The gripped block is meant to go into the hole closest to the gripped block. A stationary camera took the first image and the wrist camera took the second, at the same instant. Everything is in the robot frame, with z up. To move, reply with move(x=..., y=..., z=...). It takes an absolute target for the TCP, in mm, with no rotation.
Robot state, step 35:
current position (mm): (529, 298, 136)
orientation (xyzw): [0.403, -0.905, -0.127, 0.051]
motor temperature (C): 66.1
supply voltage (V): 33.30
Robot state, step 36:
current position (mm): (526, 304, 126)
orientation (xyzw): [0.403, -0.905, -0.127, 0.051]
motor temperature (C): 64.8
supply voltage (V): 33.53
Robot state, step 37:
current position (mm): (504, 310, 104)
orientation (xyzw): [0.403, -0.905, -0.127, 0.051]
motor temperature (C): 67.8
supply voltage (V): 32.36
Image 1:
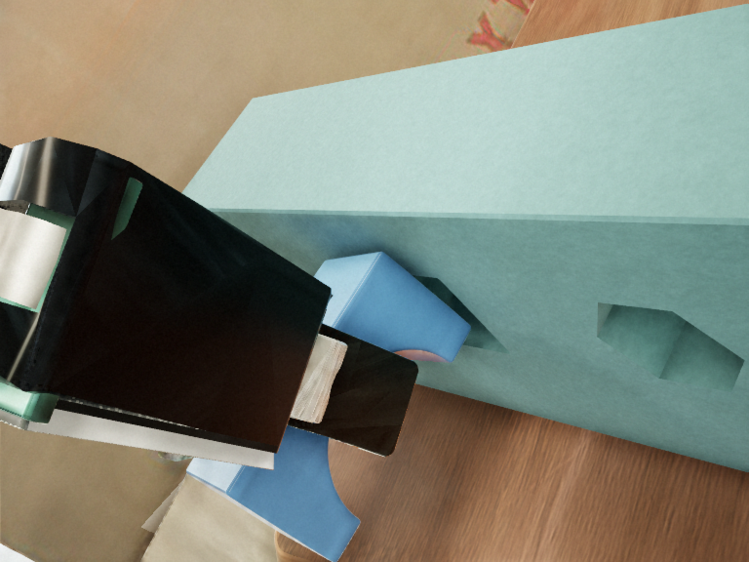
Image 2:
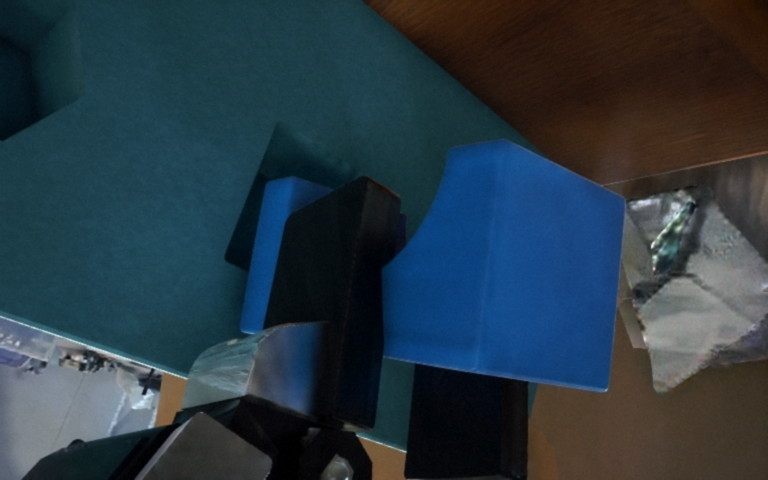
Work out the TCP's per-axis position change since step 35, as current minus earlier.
(-25, 12, -32)
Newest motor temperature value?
67.8 C
